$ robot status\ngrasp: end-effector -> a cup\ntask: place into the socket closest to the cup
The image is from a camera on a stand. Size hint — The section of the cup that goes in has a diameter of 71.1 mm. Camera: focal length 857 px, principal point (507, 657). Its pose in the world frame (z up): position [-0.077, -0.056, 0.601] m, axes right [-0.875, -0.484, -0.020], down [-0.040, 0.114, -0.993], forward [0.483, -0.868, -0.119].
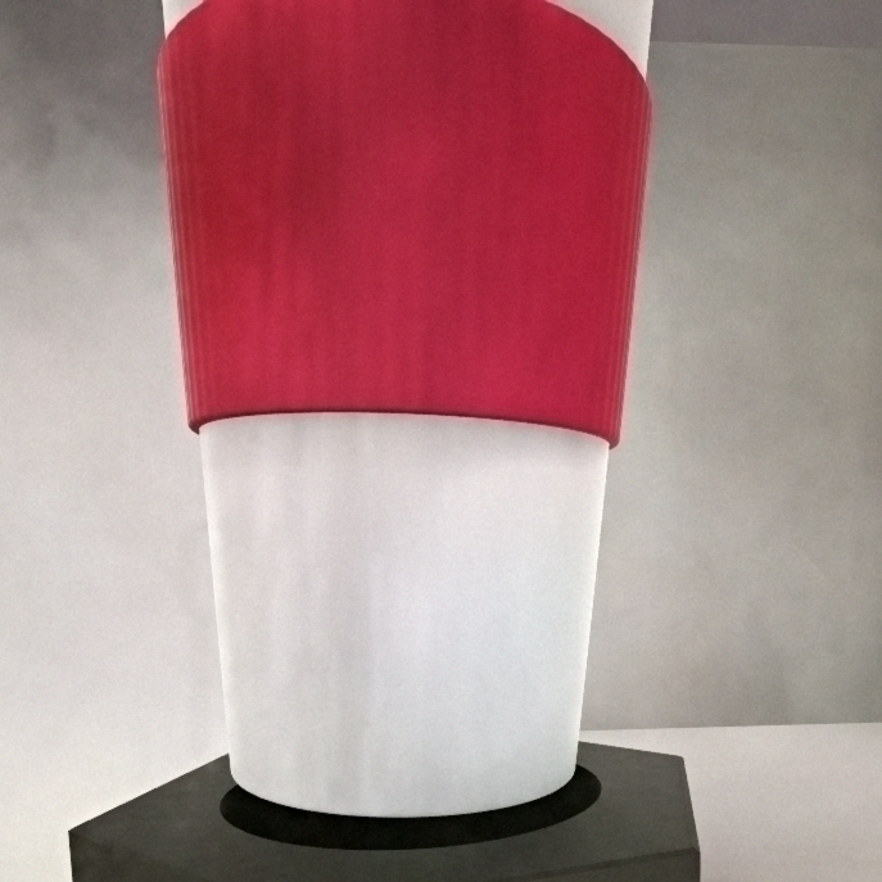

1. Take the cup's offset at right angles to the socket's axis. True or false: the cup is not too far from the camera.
False
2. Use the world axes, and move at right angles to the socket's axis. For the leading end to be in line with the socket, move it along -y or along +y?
+y
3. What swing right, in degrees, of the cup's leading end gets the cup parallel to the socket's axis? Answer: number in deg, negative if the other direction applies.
2.4
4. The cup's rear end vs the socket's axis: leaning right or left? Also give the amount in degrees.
right, 2.4 degrees
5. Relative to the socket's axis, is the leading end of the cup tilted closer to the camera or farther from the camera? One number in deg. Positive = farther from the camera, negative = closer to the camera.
1.1
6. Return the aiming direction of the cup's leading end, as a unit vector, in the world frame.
[0.05, 0.01, -1.00]
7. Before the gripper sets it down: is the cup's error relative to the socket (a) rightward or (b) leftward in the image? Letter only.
b
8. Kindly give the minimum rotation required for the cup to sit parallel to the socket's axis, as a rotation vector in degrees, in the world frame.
[0, 3, 0]
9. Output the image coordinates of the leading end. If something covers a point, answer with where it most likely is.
(407, 765)
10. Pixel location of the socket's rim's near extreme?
(418, 849)
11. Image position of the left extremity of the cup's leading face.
(233, 766)
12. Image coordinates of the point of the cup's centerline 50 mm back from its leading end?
(409, 513)
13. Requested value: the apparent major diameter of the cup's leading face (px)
344 px
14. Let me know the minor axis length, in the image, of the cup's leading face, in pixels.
90 px
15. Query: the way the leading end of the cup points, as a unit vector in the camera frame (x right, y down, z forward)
[-0.02, 0.99, 0.13]
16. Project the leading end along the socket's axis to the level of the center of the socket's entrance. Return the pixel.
(407, 779)
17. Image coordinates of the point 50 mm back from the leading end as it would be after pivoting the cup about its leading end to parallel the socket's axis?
(398, 513)
